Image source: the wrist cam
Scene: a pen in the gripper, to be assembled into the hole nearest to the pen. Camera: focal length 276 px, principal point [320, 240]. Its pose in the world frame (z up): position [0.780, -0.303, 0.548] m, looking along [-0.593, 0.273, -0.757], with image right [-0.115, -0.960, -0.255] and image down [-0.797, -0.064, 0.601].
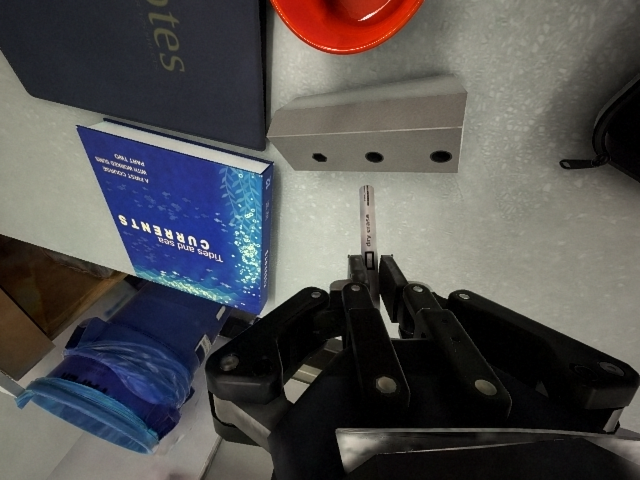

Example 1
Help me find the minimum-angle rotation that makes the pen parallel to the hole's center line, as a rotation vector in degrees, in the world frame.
[-12, -3, -8]
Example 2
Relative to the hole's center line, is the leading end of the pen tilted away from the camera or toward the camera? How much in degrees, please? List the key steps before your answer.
If it were straight, the pen would be seen about 63° from end-on
It's seen about 58° from end-on
Its rear end leans 63 - 58 = 5° toward the camera, so its leading end points away from the camera
=> Away, 5°
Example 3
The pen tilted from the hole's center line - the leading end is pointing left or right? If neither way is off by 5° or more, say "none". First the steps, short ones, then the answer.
Leading end at [366, 188]
50 mm back along its center line: [369, 257]
If it were straight, that would be at [350, 257]
The difference has a component of 18.4 px right
At about 1.59 px/mm, that's 18.4 / 1.59 = 11.6 mm
Its rear end leans asin(11.6 / 50) = 13° that way, so its leading end points left
=> Left
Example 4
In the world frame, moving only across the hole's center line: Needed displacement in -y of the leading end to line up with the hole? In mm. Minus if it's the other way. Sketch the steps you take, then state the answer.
Move right ≈ 0.3 mm, along [-0.22, -0.98, -0.02]
Move away from the camera ≈ -1.8 mm, along [-0.79, 0.19, -0.58]
y: 0.3 × -0.98 + -1.8 × 0.19 = -0.6 mm
=> 0.6
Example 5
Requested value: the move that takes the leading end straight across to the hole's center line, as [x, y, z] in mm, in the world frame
[1.4, -0.6, 1.1]
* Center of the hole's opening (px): [374, 157]
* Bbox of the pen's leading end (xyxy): [359, 184, 373, 192]
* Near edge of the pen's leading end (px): [367, 184]
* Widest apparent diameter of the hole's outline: 15 px
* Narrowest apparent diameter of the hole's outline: 9 px
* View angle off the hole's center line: 57°
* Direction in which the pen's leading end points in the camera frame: [0.02, -0.93, 0.36]
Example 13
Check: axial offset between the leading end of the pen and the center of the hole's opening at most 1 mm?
No
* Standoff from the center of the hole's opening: 24.0 mm
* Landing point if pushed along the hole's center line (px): [373, 158]
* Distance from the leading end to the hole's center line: 1.9 mm
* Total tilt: 15°
